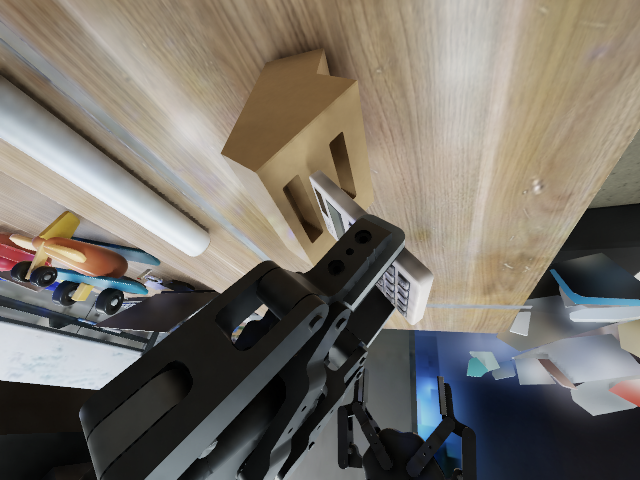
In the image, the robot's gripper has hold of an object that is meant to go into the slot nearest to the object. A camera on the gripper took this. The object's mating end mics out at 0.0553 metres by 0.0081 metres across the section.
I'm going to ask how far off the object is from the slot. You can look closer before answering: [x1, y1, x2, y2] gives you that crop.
[220, 50, 530, 360]
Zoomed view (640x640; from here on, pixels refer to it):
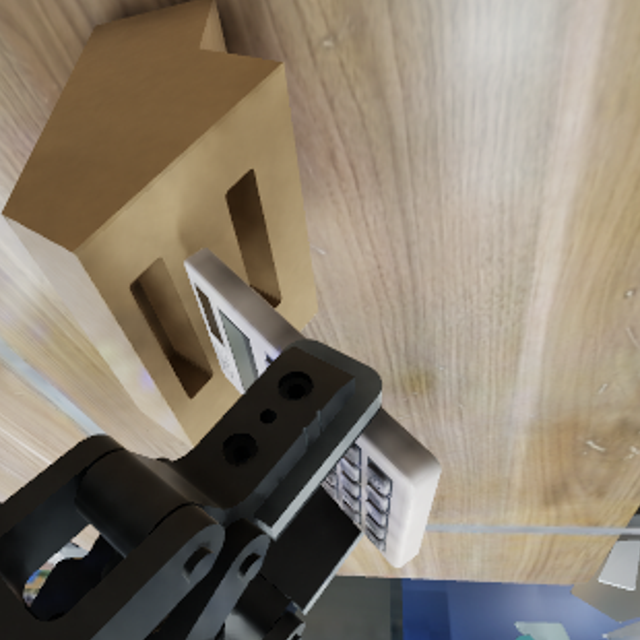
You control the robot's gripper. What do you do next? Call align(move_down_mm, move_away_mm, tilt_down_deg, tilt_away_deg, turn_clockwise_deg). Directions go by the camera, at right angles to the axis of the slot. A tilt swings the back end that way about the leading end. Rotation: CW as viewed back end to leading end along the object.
align(11.6, -0.5, -15, 7, -2)
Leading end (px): [214, 316]
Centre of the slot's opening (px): [177, 337]
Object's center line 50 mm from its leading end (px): [313, 422]
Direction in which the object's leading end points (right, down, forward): [-0.51, -0.64, 0.58]
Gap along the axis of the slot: 8.5 mm
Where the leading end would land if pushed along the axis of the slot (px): [195, 306]
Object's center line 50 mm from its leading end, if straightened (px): [350, 388]
